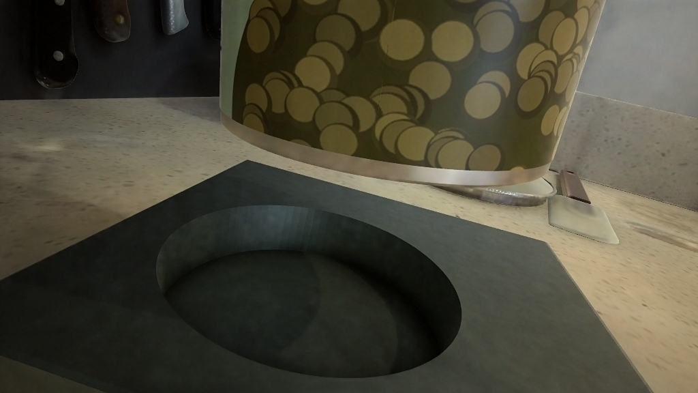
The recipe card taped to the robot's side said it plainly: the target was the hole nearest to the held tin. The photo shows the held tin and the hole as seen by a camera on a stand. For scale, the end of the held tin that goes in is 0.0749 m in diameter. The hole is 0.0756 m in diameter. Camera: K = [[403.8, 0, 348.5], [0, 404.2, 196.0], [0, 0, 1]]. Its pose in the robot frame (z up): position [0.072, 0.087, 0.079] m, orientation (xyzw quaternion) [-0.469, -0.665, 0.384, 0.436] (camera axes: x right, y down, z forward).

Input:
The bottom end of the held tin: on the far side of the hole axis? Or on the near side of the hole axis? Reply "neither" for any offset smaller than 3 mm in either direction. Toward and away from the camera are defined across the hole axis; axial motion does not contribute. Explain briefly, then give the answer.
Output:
Lower end at (382, 131), hole at (317, 264)
Gap along the axis ≈ 36.6 mm
Pushed straight in, it lands at (348, 263)
Its miss has a component of 8.5 px to the far side
Scale that way ≈ 1.84 px/mm
Offset = 8.5 / 1.84 = 4.6 mm
=> far side
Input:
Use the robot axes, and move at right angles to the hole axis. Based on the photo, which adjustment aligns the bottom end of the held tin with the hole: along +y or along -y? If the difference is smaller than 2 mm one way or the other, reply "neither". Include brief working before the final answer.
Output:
Move right ≈ -8.0 mm, along [-0.11, 0.99, 0.00]
Move to the far side ≈ -4.6 mm, along [-0.99, -0.11, 0.00]
y: -8.0 × 0.99 + -4.6 × -0.11 = -7.4 mm
=> -y
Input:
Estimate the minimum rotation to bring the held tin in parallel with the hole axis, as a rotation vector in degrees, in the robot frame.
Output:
[-5, -3, 0]
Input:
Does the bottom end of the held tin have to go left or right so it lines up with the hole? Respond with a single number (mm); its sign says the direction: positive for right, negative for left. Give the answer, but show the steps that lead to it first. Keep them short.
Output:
Lower end at (382, 131), hole at (317, 264)
Gap along the axis ≈ 36.6 mm
Pushed straight in, it lands at (348, 263)
Its miss has a component of 30.4 px right
Scale that way ≈ 3.78 px/mm
Offset = 30.4 / 3.78 = 8.0 mm
=> -8.0
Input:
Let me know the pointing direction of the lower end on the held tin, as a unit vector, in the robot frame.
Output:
[-0.05, 0.08, -1.00]
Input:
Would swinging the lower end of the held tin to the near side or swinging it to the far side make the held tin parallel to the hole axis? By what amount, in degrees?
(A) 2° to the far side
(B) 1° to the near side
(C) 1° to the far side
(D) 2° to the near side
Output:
D
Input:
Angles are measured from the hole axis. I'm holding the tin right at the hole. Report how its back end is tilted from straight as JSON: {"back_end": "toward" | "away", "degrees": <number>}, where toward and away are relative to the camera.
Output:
{"back_end": "toward", "degrees": 2}
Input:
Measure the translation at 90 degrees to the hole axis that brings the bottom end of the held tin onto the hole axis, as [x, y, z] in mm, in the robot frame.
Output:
[5.4, -7.5, 0.0]
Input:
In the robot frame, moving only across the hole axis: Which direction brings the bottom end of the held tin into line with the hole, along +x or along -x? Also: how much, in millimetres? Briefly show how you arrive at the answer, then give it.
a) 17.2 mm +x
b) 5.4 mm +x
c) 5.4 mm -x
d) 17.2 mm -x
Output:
Move right ≈ -8.0 mm, along [-0.11, 0.99, 0.00]
Move to the far side ≈ -4.6 mm, along [-0.99, -0.11, 0.00]
x: -8.0 × -0.11 + -4.6 × -0.99 = 5.4 mm
=> b
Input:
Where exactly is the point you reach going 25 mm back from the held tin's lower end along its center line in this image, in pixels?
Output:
(401, 19)
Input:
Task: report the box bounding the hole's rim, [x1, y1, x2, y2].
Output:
[157, 205, 461, 377]
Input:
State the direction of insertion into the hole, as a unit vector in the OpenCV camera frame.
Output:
[-0.22, 0.92, 0.32]
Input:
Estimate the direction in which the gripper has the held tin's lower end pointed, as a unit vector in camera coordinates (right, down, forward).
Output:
[-0.13, 0.92, 0.36]
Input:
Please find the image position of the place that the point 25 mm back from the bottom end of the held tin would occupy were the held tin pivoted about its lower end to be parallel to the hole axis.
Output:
(410, 21)
